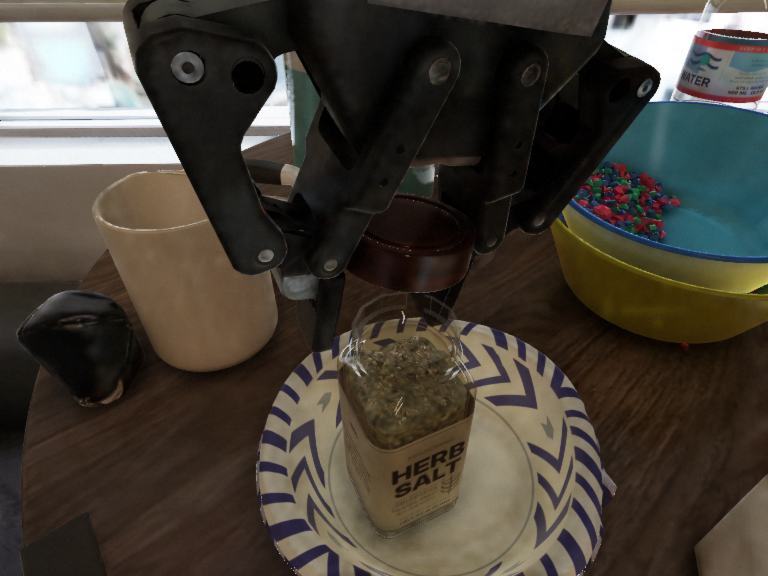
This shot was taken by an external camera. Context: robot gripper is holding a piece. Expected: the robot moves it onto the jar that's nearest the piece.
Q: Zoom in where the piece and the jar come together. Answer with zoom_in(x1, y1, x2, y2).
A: zoom_in(290, 140, 530, 380)
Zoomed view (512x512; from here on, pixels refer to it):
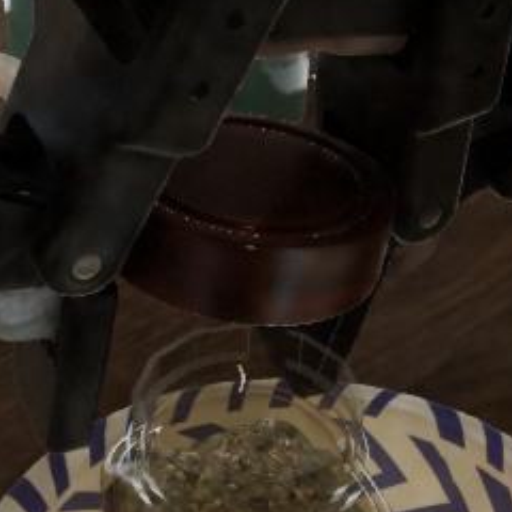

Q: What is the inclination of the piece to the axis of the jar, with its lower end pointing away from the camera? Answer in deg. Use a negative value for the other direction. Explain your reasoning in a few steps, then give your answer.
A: If it were straight, the piece would be seen about 55° from end-on
It's seen about 60° from end-on
Its top leans 60 - 55 = 5° farther from the camera, so its lower end points closer to the camera
Answer: -5

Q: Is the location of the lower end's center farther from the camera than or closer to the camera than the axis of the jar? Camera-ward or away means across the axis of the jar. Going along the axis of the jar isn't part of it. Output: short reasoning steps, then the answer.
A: Lower end at [239, 245], jar at [248, 396]
Gap along the axis ≈ 24.3 mm
Pushed straight on, it lands at [236, 365]
Its miss has a component of 30.5 px farther from the camera
Scale that way ≈ 4.17 px/mm
Offset = 30.5 / 4.17 = 7.3 mm
Answer: farther

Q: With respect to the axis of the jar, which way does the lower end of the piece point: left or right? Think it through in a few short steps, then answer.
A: Lower end at [239, 245]
10 mm back along its center line: [249, 185]
If it were straight, that would be at [240, 188]
The difference has a component of 8.3 px right
At about 6.92 px/mm, that's 8.3 / 6.92 = 1.2 mm
Its top leans asin(1.2 / 10) = 7° that way, so its lower end points left
Answer: left
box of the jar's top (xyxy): [133, 323, 363, 483]
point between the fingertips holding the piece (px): [175, 391]
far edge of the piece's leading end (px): [240, 180]
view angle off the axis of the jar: 46°
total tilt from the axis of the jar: 9°
